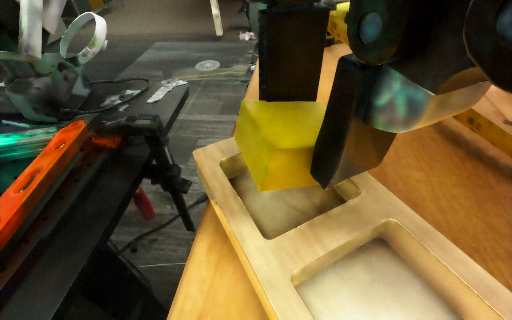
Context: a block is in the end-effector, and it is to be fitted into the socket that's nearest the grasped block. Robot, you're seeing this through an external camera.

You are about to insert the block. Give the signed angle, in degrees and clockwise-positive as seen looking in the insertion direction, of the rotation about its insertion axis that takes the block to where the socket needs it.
-8.2°
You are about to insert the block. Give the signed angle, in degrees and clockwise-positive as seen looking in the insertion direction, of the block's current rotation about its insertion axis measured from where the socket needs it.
+8.2°
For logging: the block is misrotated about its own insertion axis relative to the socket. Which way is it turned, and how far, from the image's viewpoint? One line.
clockwise 8.2 degrees
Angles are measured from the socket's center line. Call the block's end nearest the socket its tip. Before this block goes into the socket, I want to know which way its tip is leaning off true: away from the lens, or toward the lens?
Toward the lens
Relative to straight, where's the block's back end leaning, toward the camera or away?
It's leaning away from the camera.
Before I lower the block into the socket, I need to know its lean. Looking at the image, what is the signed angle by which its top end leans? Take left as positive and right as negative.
-12.6°
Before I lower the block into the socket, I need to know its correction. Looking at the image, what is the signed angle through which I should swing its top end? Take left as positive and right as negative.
12.6°
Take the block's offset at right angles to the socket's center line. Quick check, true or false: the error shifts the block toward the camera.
False
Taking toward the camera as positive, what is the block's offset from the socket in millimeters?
-1.9 mm
